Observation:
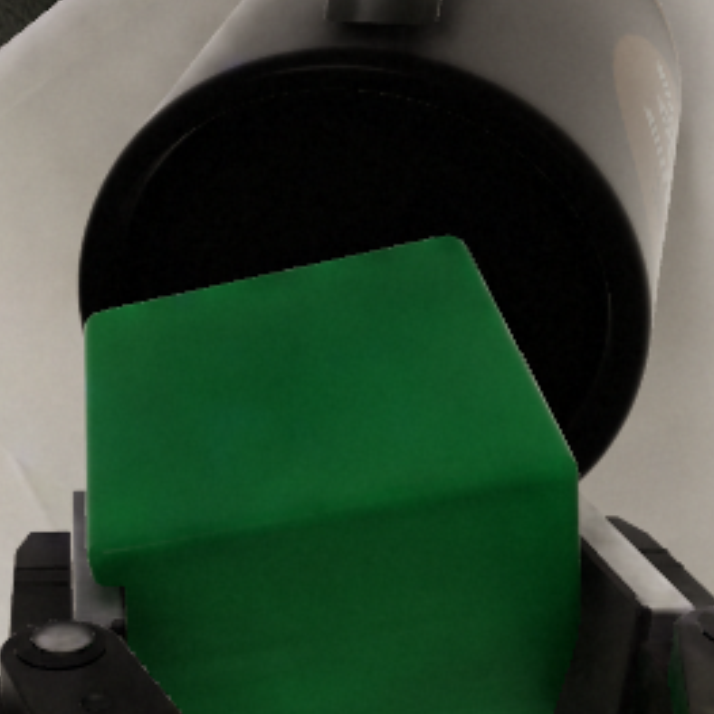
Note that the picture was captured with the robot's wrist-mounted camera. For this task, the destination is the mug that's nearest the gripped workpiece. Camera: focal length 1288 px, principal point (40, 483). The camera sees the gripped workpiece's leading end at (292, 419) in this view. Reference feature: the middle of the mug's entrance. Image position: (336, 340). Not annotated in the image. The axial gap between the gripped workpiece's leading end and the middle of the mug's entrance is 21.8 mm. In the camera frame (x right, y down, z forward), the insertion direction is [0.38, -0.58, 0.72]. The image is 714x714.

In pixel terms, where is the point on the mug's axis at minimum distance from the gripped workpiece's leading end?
(302, 416)

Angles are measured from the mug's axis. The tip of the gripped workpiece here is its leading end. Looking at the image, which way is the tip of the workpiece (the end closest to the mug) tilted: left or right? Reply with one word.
left

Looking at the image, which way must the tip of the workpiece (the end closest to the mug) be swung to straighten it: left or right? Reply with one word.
right

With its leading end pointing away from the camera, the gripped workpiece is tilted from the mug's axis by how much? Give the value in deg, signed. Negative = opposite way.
+5

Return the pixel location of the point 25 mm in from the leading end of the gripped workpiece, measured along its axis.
(319, 534)

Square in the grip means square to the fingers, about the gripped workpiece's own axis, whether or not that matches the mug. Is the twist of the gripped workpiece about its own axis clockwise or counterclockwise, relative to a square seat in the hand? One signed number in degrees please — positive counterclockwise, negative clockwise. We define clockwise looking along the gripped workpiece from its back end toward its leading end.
+12

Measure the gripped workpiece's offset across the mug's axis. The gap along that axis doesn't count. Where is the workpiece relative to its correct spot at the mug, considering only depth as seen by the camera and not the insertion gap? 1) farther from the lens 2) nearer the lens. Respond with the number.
1

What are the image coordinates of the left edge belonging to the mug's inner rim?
(104, 245)

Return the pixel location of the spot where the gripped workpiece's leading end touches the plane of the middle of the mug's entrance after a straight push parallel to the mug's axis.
(327, 342)

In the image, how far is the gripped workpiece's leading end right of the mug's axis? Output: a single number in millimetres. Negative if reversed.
-1.1

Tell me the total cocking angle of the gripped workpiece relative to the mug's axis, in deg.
22

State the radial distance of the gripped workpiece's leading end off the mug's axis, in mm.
1.5
